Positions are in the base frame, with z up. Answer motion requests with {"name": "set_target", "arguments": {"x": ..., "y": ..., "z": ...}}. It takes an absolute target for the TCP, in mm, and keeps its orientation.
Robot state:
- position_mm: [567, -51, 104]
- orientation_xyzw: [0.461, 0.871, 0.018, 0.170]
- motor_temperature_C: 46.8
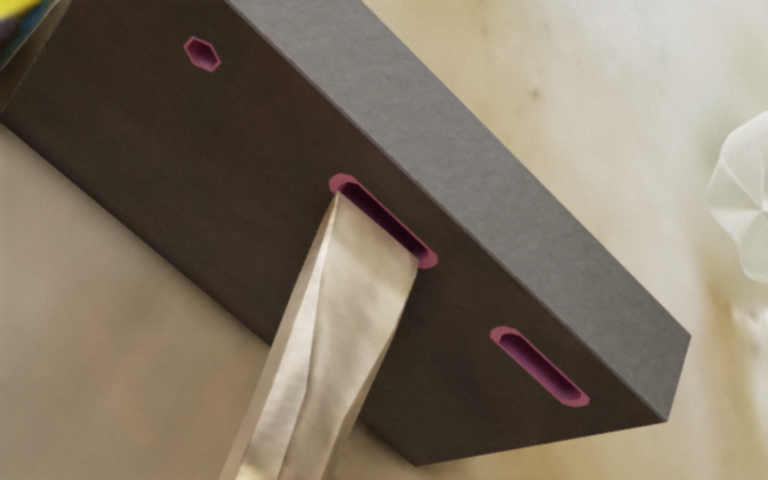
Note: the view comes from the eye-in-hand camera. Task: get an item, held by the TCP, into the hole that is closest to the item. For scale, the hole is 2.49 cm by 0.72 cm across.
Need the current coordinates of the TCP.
[567, -51, 104]
